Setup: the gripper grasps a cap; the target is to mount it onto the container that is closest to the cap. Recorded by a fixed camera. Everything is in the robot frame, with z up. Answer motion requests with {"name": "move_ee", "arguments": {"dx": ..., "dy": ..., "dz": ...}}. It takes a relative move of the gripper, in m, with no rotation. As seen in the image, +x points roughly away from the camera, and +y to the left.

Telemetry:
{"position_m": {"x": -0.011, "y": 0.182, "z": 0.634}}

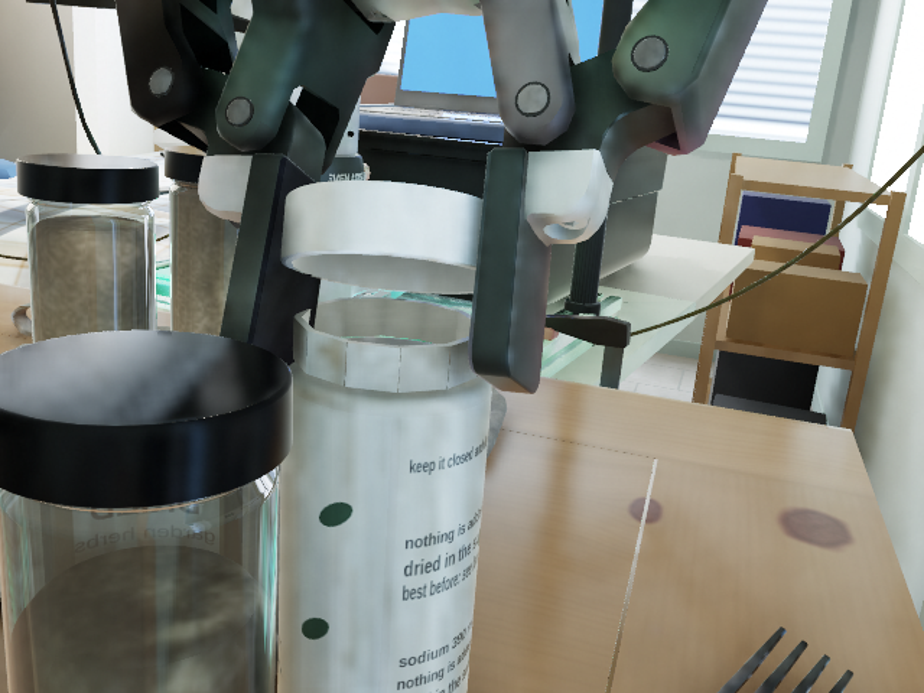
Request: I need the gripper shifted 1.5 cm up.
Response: {"name": "move_ee", "arguments": {"dx": 0.000, "dy": 0.000, "dz": 0.015}}
